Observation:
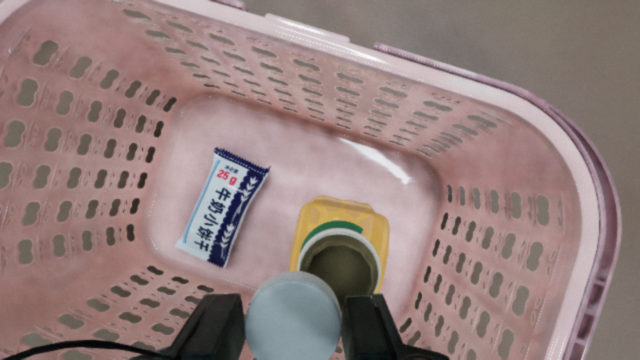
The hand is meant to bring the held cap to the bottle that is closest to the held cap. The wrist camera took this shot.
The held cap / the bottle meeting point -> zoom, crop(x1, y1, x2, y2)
crop(150, 100, 410, 360)
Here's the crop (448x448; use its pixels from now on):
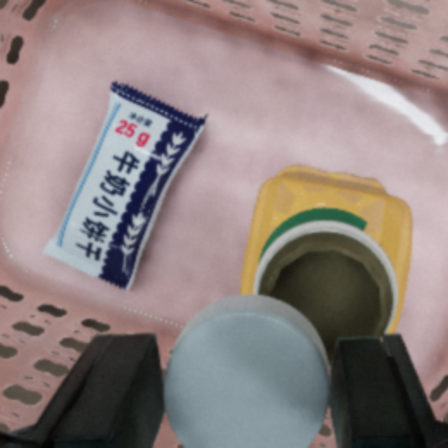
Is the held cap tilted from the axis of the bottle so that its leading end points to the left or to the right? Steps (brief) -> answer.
Leading end at (249, 373)
10 mm back along its center line: (247, 388)
If it were straight, that would be at (243, 389)
The difference has a component of 2.9 px to the right
At about 4.36 px/mm, that's 2.9 / 4.36 = 0.7 mm
Its back end leans asin(0.7 / 10) = 4° that way, so its leading end points to the left
Answer: left
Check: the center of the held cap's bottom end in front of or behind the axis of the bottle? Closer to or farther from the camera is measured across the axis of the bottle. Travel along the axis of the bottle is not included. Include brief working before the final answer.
Leading end at (249, 373), bottle at (325, 306)
Gap along the axis ≈ 18.1 mm
Pushed straight on, it lands at (256, 350)
Its miss has a component of 57.5 px away from the viewer
Scale that way ≈ 3.7 px/mm
Offset = 57.5 / 3.7 = 15.5 mm
Answer: behind
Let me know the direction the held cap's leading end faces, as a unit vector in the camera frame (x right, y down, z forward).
[-0.02, 0.01, 1.00]
